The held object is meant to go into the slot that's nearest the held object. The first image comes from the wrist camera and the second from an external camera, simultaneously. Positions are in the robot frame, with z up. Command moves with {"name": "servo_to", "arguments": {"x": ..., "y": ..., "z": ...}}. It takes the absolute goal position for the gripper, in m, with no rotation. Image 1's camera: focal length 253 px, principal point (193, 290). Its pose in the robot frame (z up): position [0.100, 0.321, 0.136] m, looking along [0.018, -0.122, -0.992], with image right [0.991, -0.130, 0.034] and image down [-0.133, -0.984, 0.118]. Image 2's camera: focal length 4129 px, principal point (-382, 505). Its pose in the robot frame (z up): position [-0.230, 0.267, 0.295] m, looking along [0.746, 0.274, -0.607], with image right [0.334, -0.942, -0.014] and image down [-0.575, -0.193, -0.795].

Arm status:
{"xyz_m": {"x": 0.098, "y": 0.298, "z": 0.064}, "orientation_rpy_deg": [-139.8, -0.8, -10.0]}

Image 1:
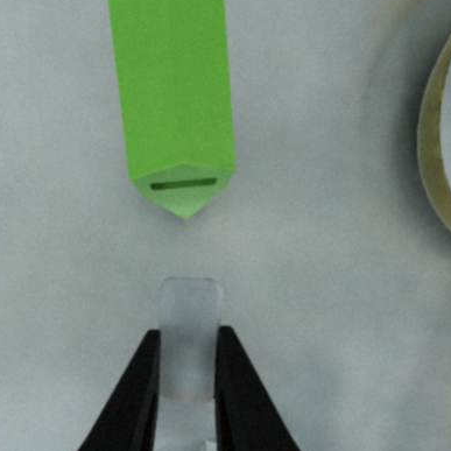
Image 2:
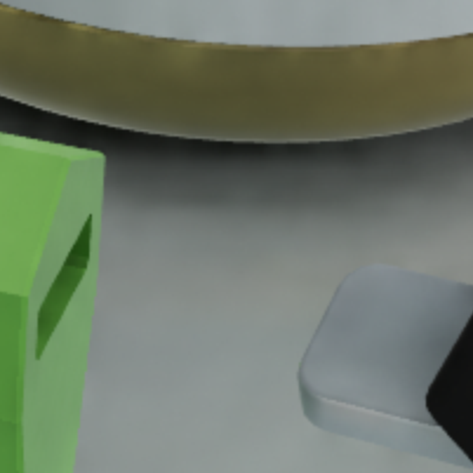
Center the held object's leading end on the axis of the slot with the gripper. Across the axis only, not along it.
{"name": "servo_to", "arguments": {"x": 0.098, "y": 0.298, "z": 0.064}}

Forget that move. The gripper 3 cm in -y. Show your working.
Now at {"x": 0.098, "y": 0.298, "z": 0.064}
Move by {"x": 0.000, "y": -0.030, "z": 0.000}
x: 0.098 + 0.000 = 0.098
y: 0.298 - 0.030 = 0.268
z: 0.064 + 0.000 = 0.064
Answer: {"name": "servo_to", "arguments": {"x": 0.098, "y": 0.268, "z": 0.064}}
